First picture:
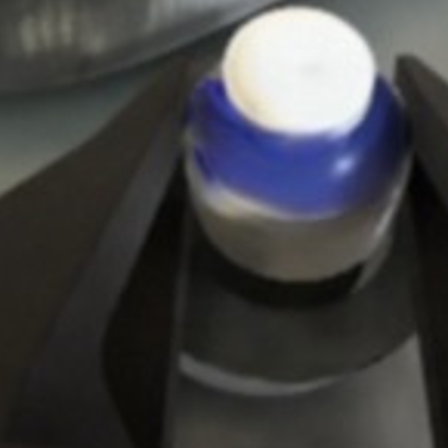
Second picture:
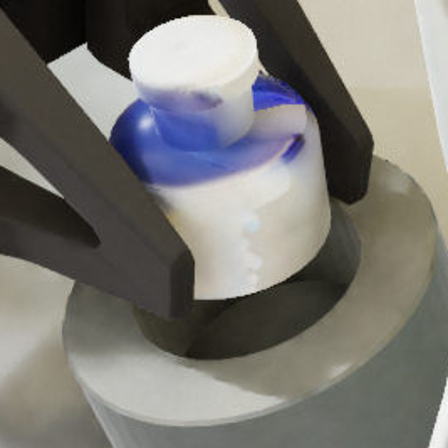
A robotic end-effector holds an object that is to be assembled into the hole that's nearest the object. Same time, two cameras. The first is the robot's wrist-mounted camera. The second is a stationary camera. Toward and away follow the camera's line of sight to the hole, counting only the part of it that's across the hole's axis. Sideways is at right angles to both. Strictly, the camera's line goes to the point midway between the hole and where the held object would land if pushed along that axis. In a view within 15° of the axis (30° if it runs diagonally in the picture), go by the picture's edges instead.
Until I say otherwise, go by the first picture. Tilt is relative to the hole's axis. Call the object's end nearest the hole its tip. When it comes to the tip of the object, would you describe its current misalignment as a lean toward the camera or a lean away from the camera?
Toward
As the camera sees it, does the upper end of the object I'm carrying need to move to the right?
Yes
